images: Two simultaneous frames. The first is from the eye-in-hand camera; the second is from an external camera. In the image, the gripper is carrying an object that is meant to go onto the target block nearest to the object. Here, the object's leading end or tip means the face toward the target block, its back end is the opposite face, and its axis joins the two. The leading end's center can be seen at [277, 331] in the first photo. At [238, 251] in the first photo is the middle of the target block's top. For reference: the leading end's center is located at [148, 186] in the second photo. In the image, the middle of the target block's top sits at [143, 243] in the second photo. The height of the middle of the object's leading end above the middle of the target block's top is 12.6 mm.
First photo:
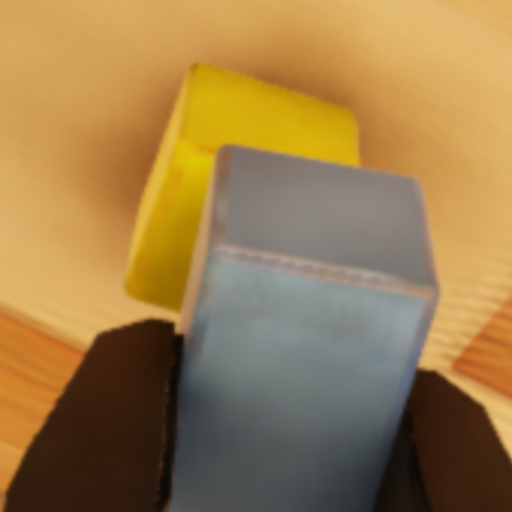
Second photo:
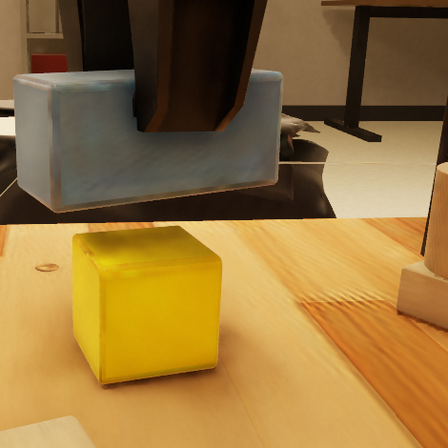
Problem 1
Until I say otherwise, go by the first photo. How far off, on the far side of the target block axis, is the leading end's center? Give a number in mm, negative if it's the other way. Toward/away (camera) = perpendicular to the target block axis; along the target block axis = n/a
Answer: 6

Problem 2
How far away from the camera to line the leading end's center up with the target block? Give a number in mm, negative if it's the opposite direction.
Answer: -6

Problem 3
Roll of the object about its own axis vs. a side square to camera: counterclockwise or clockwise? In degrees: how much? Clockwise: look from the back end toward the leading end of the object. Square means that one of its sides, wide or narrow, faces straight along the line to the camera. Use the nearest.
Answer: clockwise, 12°

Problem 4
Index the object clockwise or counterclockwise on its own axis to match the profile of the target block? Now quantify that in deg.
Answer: clockwise, 8°

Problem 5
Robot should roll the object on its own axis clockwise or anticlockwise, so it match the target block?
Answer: clockwise

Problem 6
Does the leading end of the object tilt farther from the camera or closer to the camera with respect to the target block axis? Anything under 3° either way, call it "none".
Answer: none
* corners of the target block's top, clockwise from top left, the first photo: [179, 140], [364, 200], [293, 353], [120, 299]
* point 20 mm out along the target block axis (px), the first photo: [232, 328]
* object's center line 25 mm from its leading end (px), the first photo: [276, 441]
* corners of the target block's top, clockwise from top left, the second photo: [70, 231], [180, 222], [225, 257], [98, 269]
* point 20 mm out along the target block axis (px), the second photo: [145, 164]
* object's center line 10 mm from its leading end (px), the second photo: [148, 147]
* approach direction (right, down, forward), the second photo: [-0.02, 0.96, 0.28]
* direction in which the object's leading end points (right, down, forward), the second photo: [0.01, 0.96, 0.28]
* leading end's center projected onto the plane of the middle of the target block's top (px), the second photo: [147, 233]
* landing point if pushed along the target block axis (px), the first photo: [278, 283]

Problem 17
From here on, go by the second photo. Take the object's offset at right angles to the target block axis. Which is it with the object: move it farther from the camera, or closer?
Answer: Move it closer to the camera, 9 mm.

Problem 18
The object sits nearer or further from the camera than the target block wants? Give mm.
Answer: Further, 9 mm.
